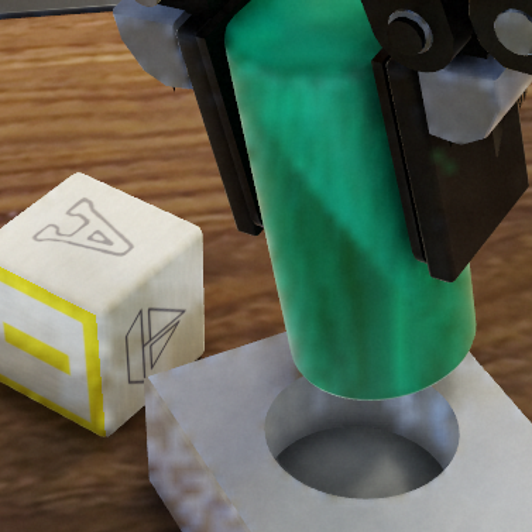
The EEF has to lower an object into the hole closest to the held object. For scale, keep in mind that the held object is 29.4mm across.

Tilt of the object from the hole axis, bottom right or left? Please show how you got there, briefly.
Bottom at (383,338)
50 mm back along its center line: (339,70)
If it were straight, that would be at (405,63)
The difference has a component of 65.2 px left
At about 7.29 px/mm, that's 65.2 / 7.29 = 8.9 mm
Its top leans asin(8.9 / 50) = 10° that way, so its bottom points right
Answer: right
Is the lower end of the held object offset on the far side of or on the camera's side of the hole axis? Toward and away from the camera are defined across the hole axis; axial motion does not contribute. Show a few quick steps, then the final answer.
Bottom at (383,338), hole at (361,429)
Gap along the axis ≈ 7.6 mm
Pushed straight in, it lands at (380,374)
Its miss has a component of 55.6 px away from the camera
Scale that way ≈ 4.27 px/mm
Offset = 55.6 / 4.27 = 13.0 mm
Answer: far side
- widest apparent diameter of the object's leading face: 187 px
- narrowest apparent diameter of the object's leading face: 122 px
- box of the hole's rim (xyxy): [264, 364, 459, 499]
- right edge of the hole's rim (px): (459,435)
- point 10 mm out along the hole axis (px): (364,381)
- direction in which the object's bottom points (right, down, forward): [0.22, 0.66, 0.72]
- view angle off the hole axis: 46 degrees
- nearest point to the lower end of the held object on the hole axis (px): (364,393)
